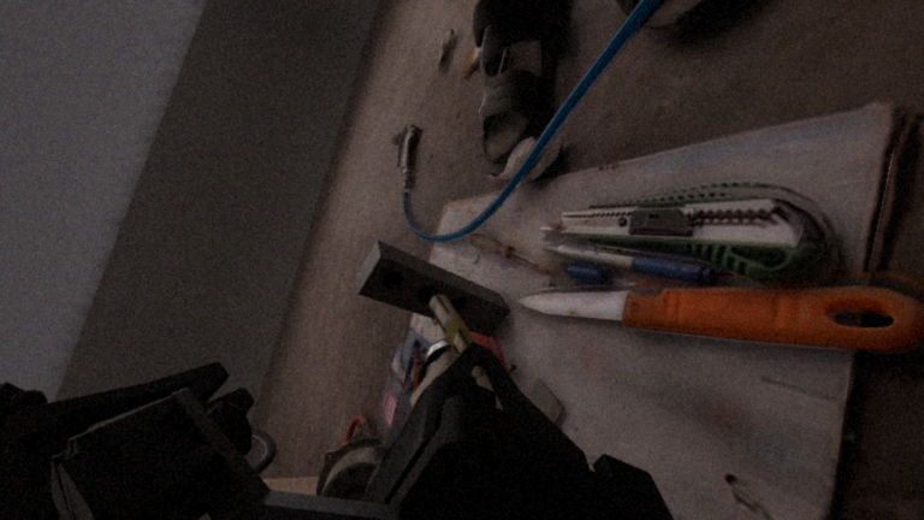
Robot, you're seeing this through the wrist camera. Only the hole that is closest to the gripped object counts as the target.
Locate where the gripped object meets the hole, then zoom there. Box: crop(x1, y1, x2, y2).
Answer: crop(350, 230, 480, 360)
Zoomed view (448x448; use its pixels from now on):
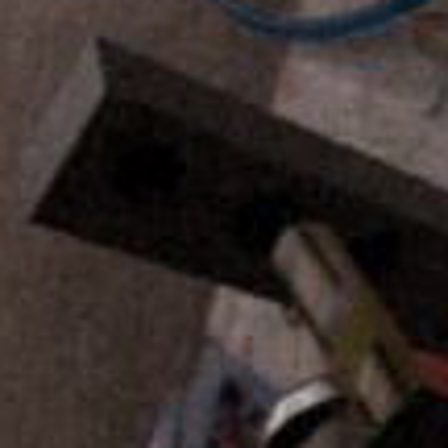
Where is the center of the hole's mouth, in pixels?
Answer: (267, 220)
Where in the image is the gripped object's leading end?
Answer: (294, 234)
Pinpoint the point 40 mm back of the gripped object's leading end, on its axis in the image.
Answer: (379, 370)
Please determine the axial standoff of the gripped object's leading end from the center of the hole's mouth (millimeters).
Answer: 14 mm
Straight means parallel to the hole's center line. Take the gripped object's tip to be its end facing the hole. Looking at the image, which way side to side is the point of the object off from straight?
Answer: Left
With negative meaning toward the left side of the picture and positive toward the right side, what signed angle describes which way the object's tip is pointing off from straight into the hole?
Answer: -7°
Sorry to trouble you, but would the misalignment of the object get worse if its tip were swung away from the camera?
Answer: No
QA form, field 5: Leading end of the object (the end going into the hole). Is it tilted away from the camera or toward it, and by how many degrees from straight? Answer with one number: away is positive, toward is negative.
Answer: -7°
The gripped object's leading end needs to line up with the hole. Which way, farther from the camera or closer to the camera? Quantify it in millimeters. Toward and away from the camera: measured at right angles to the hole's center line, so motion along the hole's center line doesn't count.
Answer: farther, 5 mm
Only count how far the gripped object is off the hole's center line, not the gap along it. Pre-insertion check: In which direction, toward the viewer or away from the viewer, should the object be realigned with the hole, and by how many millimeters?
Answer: Away from the viewer, 5 mm
